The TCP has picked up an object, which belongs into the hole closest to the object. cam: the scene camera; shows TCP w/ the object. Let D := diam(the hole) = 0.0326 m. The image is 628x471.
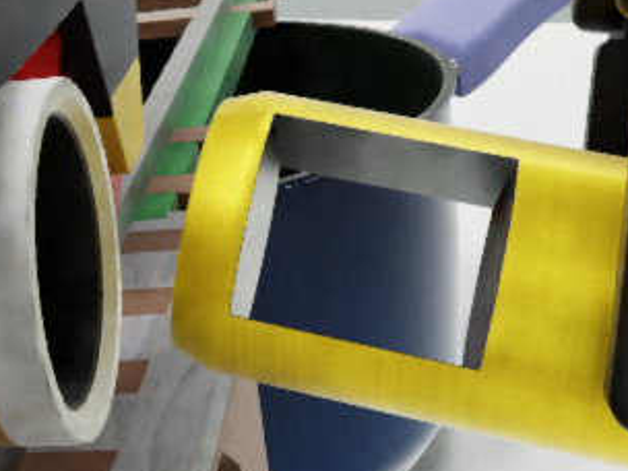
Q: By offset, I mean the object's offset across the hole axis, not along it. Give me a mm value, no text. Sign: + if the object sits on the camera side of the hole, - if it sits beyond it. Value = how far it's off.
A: -5.0
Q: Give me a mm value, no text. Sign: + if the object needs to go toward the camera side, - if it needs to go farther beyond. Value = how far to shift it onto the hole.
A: 5.0
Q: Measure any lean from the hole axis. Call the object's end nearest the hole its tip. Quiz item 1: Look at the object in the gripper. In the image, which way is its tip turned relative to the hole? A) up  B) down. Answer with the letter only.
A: A
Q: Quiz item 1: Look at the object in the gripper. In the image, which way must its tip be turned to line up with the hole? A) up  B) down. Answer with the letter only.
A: B
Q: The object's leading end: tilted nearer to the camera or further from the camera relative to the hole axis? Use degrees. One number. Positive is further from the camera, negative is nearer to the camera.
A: -2.1
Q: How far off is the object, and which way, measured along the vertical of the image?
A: 3.2 mm toward the top
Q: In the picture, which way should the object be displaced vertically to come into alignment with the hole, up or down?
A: Down
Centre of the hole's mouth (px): (77, 257)
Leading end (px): (200, 222)
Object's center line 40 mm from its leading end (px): (568, 299)
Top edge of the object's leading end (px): (226, 94)
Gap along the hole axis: 1.33 cm
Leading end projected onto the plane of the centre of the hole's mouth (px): (86, 228)
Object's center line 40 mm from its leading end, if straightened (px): (575, 203)
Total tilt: 14.9 deg
